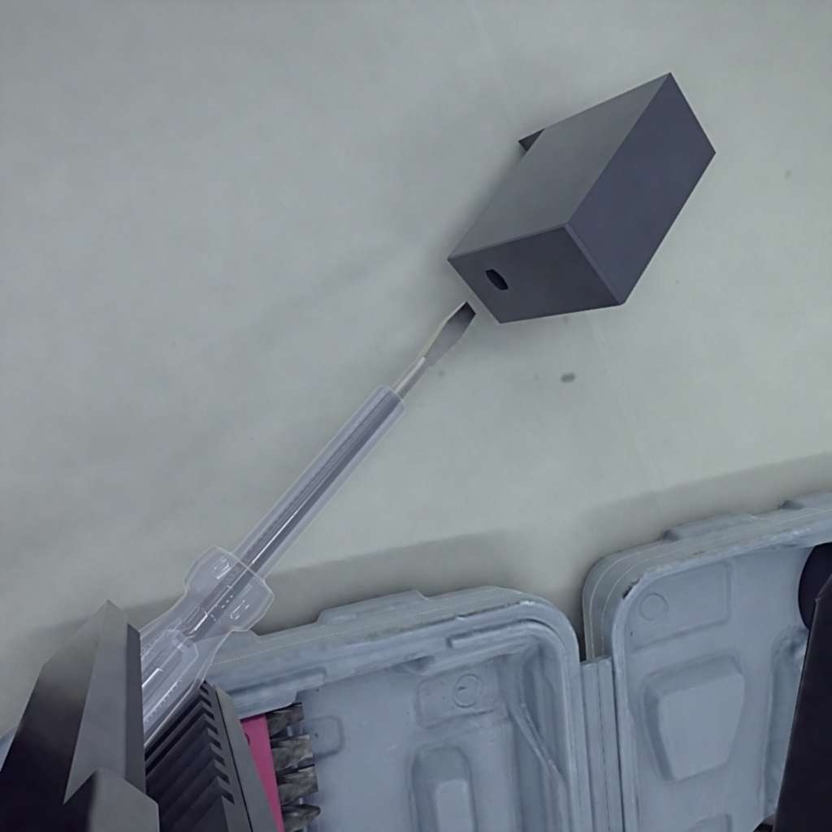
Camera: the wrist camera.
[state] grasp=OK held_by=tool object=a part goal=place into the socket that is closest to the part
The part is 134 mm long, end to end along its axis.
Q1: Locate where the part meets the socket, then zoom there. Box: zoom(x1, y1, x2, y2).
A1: zoom(360, 220, 570, 430)
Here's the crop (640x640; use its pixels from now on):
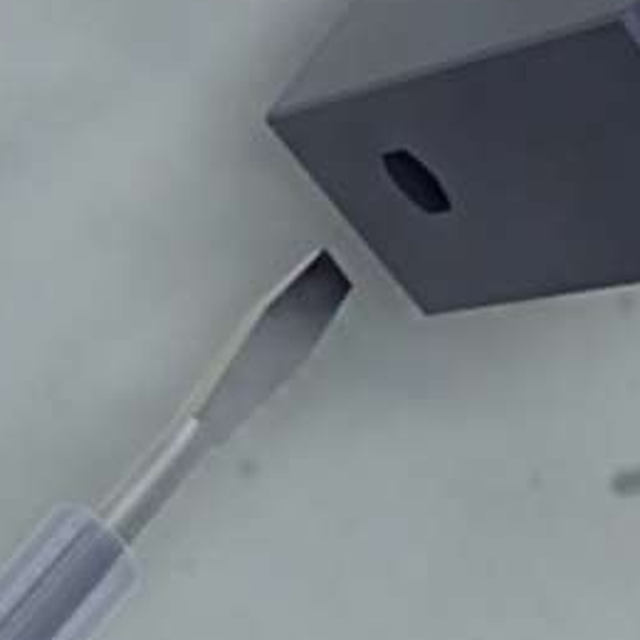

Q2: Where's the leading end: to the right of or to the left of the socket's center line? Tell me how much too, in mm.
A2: 1.0 mm left

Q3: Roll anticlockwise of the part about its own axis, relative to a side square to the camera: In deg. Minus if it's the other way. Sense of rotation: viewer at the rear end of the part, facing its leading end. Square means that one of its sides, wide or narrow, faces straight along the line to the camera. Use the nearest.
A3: -24

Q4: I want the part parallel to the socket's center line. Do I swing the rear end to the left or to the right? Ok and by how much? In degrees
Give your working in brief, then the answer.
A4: Leading end at [336, 266]
20 mm back along its center line: [132, 504]
If it were straight, that would be at [156, 519]
The difference has a component of 28.3 px to the left
At about 17.75 px/mm, that's 28.3 / 17.75 = 1.6 mm
Its rear end leans asin(1.6 / 20) = 5° that way, so its leading end points to the right
Final answer: 5° right

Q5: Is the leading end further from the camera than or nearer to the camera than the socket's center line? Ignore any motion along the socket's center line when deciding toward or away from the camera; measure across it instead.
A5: further

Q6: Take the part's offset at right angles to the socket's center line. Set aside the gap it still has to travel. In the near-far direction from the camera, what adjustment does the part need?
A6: Move it nearer the camera.
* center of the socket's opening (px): [416, 182]
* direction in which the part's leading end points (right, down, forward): [0.60, -0.72, 0.35]
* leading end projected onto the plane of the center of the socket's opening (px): [390, 190]
